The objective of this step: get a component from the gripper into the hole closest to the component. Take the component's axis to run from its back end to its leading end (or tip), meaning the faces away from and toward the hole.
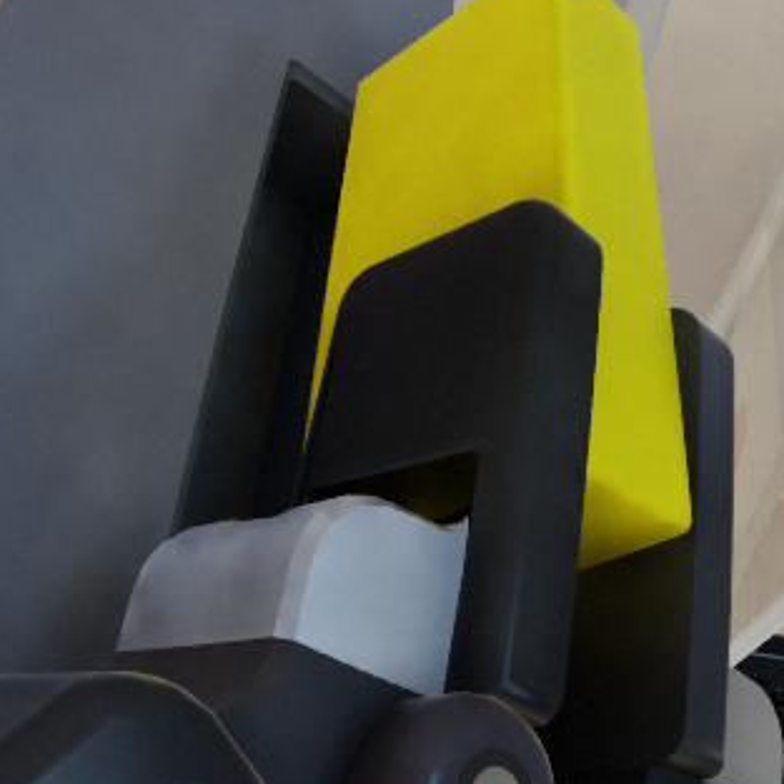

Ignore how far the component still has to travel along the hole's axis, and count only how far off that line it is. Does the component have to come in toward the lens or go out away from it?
in
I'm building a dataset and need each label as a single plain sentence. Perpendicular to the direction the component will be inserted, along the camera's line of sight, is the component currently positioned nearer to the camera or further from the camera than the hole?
It is positioned further from the camera.
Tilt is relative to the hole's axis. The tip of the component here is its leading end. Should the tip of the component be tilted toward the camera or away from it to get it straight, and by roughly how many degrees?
Away from the camera, 4°
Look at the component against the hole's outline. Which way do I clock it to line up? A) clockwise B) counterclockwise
B
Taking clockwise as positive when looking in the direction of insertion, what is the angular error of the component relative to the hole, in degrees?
2°
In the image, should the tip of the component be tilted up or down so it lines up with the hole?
up
